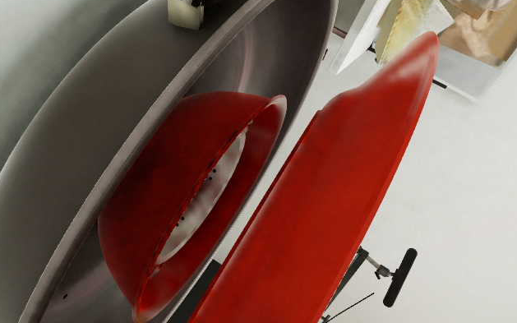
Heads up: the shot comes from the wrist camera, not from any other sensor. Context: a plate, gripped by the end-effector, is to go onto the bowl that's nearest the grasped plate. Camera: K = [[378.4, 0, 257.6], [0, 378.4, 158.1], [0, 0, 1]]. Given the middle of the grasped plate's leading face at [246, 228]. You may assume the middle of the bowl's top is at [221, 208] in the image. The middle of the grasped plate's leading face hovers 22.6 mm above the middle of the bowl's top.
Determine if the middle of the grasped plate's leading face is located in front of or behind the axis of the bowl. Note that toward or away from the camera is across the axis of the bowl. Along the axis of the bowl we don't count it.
In front

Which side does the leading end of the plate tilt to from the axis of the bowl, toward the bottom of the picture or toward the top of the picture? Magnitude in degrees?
Down, 1°

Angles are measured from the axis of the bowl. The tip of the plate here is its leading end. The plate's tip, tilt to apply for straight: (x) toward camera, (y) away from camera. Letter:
y

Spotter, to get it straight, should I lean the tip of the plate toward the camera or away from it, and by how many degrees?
Away from the camera, 4°
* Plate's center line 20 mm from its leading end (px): [277, 247]
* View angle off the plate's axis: 89°
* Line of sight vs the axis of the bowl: 81°
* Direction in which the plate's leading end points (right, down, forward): [-0.85, -0.52, 0.08]
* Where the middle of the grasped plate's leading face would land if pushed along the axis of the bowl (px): [212, 206]
